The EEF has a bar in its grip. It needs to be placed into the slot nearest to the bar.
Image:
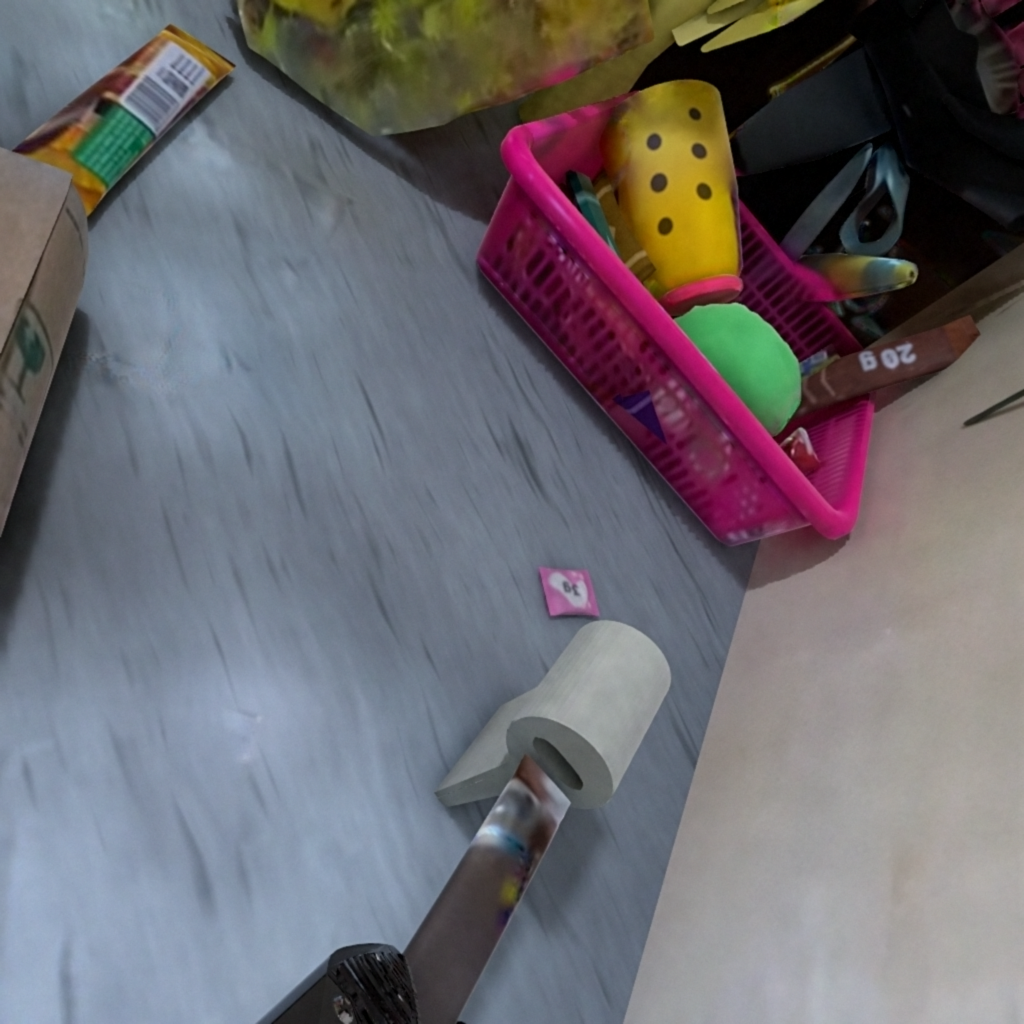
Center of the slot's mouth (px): [557, 763]
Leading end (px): [548, 777]
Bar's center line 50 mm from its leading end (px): [468, 917]
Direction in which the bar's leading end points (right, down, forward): [0.47, -0.48, 0.74]
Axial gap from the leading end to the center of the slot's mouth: 3.2 mm
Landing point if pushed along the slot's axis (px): [553, 770]

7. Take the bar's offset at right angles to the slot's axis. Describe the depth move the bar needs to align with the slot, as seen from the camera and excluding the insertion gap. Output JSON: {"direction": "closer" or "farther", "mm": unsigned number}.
{"direction": "closer", "mm": 4.5}

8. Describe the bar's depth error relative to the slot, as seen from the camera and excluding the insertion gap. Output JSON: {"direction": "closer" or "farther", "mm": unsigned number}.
{"direction": "farther", "mm": 4.5}

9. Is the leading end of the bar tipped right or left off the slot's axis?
Left

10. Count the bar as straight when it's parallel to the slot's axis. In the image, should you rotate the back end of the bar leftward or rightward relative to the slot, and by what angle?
Leftward, 2°
